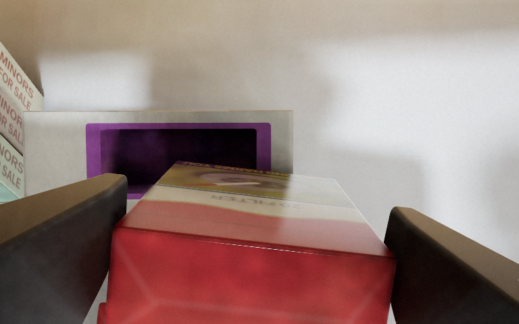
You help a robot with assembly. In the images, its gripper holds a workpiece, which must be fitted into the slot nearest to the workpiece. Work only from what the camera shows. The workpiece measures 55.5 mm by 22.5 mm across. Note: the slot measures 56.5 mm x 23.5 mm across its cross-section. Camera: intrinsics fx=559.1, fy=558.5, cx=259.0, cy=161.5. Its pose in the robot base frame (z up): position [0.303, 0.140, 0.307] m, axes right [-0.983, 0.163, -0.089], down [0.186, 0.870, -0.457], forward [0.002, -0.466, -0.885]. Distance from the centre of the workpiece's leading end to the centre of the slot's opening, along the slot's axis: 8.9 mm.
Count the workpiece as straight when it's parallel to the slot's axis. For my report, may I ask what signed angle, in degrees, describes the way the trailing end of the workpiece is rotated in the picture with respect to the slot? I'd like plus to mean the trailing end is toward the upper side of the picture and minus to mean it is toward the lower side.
-4°
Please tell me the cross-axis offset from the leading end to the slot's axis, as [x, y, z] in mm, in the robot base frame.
[23.7, -15.2, 9.5]
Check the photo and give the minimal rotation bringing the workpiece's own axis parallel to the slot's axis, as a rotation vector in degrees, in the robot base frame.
[4, -1, 1]
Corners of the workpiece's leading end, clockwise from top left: (176, 159), (335, 178), (326, 240), (170, 222)
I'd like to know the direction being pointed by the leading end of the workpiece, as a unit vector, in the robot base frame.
[-0.02, -0.59, -0.81]
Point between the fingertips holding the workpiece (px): (253, 214)
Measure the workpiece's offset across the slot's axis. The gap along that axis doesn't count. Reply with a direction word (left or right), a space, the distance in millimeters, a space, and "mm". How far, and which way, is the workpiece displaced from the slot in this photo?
right 27 mm
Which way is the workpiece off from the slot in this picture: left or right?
right
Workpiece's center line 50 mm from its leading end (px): (251, 242)
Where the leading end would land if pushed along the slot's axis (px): (252, 197)
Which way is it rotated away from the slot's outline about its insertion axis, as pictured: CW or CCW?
CW
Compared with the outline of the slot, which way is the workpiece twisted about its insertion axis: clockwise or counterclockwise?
It's twisted clockwise.
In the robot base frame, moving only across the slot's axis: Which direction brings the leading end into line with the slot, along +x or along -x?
+x
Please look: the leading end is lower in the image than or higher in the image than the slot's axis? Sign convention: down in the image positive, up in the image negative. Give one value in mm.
13
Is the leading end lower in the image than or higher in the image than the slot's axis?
Lower
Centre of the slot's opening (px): (178, 161)
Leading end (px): (252, 200)
